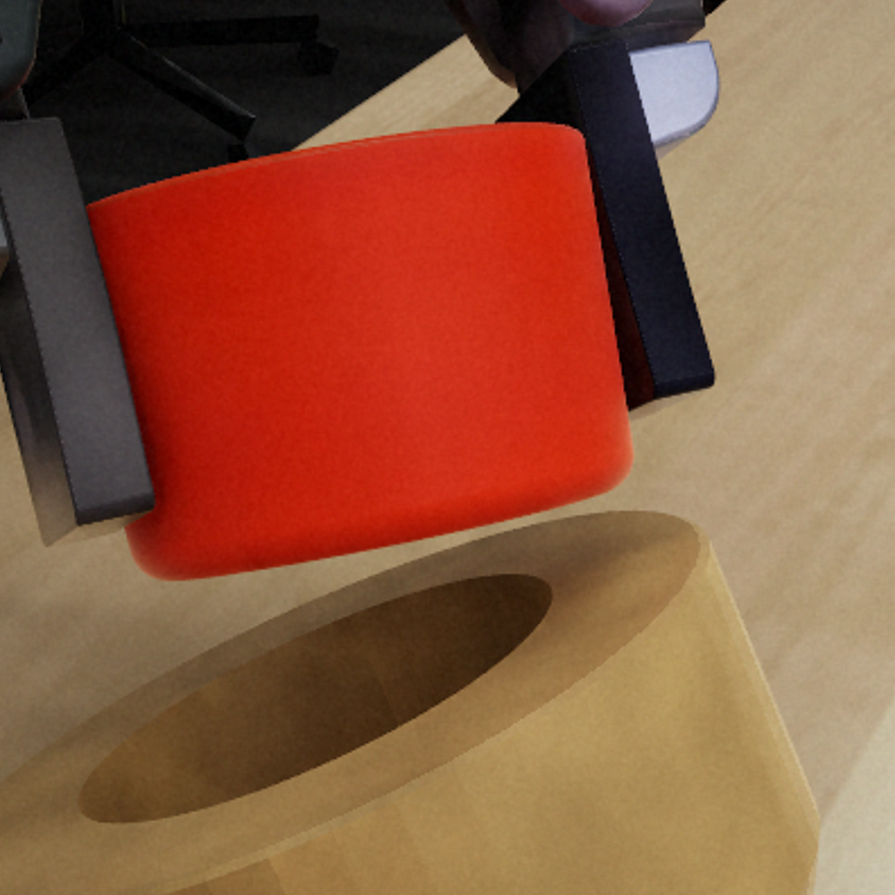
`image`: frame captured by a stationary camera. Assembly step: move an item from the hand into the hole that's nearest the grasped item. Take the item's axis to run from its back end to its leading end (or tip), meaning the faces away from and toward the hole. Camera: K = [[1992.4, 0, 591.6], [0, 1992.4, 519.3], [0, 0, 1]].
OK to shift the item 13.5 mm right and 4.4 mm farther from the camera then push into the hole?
Not yet. That move goes the wrong way. Swing the item's back end 13° left and 7° closer to the camera, pivoting on its leading end. Shift the item 13.5 mm left and 4.4 mm farther from the camera. Then slide it straight in.
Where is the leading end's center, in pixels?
x=392, y=532
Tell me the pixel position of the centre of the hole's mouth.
x=316, y=689
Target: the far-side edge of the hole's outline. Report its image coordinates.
x=300, y=635
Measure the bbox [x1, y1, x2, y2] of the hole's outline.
[79, 574, 551, 823]
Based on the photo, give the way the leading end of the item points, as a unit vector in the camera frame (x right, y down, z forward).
[0.19, 0.98, 0.07]
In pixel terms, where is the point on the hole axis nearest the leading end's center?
x=266, y=580
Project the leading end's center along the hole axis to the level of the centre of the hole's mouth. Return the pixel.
x=441, y=643
